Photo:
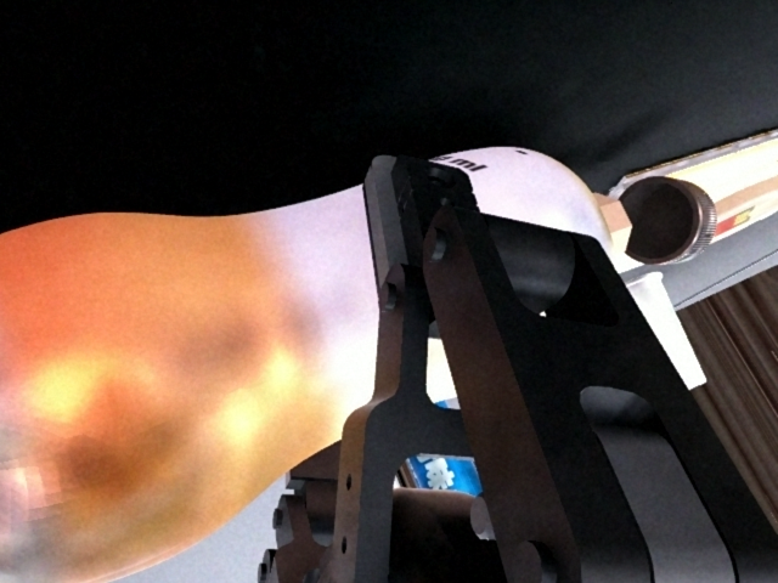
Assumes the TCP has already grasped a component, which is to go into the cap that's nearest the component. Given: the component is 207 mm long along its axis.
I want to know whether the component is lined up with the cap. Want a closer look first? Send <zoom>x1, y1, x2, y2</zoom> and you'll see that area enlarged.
<zoom>500, 70, 750, 320</zoom>
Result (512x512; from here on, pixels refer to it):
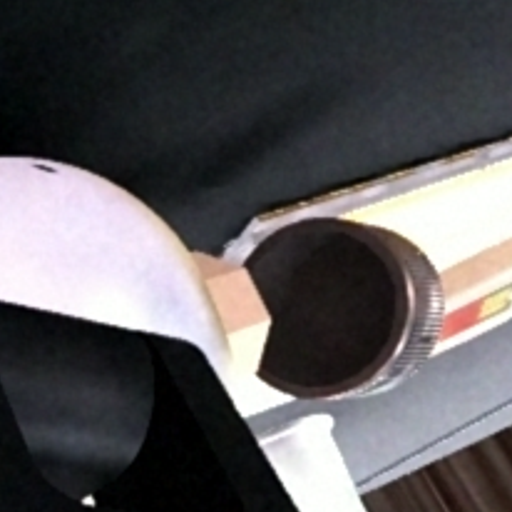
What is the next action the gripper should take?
Swing the component's rear end 12° up in the image and 4° toward the camera, pivoting on its leading end. Shift the component 4 mm up in the image and 16 mm toward the camera. Then guide it straight in.
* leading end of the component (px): (204, 323)
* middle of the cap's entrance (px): (314, 309)
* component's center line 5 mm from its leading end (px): (188, 328)
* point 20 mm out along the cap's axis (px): (263, 304)
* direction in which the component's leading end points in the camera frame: [0.75, -0.23, 0.62]
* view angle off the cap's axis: 22°
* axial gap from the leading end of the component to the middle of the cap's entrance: 6 mm
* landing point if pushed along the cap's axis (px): (221, 324)
